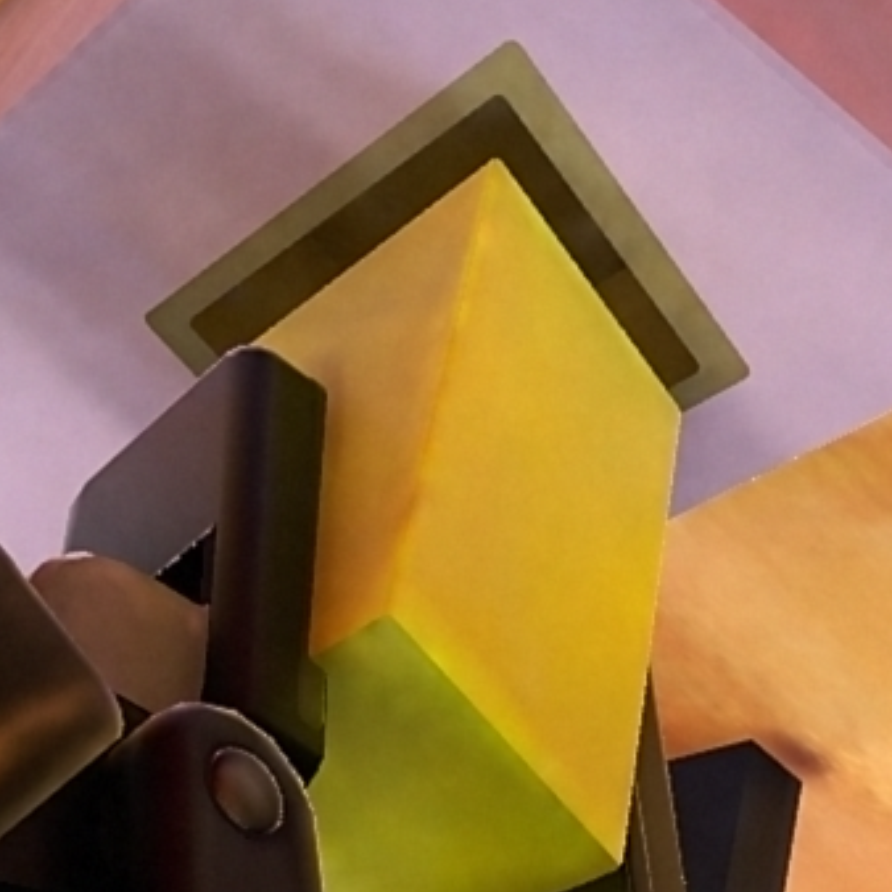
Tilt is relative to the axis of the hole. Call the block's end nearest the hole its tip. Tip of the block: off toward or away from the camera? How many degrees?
Away, 3°
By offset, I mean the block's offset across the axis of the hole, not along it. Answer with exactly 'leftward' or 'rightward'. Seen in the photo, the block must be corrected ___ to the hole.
leftward
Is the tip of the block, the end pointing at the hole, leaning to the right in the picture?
No
